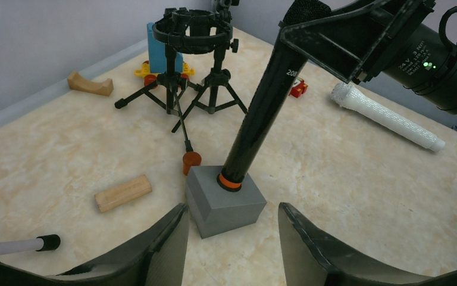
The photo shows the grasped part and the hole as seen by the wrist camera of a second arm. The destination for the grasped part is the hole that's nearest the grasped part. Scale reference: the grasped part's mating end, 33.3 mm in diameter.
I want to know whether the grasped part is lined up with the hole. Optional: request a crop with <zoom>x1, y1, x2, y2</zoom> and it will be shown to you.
<zoom>190, 100, 290, 200</zoom>
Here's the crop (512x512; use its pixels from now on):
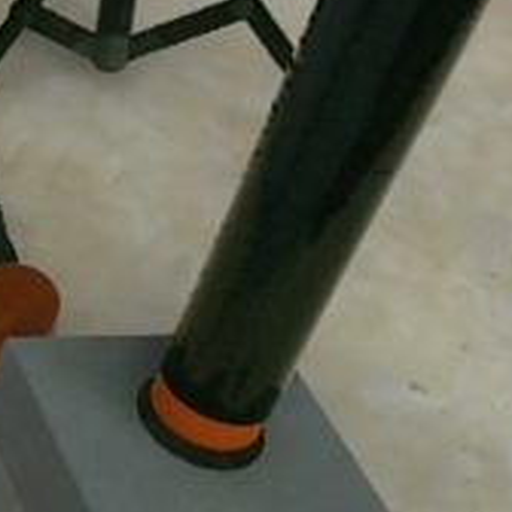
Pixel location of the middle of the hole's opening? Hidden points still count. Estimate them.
(201,420)
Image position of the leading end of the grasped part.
(203,412)
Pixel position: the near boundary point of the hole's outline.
(181,459)
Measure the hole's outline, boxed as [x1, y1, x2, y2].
[136, 372, 265, 470]
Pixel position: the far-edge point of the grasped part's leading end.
(218,384)
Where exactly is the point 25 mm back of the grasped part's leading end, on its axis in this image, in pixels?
(237,341)
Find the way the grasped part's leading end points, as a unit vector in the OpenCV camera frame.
[-0.36, 0.81, 0.47]
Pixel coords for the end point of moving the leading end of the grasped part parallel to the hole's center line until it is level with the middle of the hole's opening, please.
(202,416)
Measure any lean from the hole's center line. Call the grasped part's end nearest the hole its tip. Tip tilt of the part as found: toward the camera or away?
As found, the tip is tilted 4° toward the camera.
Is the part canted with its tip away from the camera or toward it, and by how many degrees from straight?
Tip toward the camera, 4°
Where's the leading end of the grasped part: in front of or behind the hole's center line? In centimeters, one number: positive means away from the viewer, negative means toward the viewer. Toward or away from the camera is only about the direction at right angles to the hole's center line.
0.17
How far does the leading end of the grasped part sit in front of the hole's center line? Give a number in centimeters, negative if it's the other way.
-0.17
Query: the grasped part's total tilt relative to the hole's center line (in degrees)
4
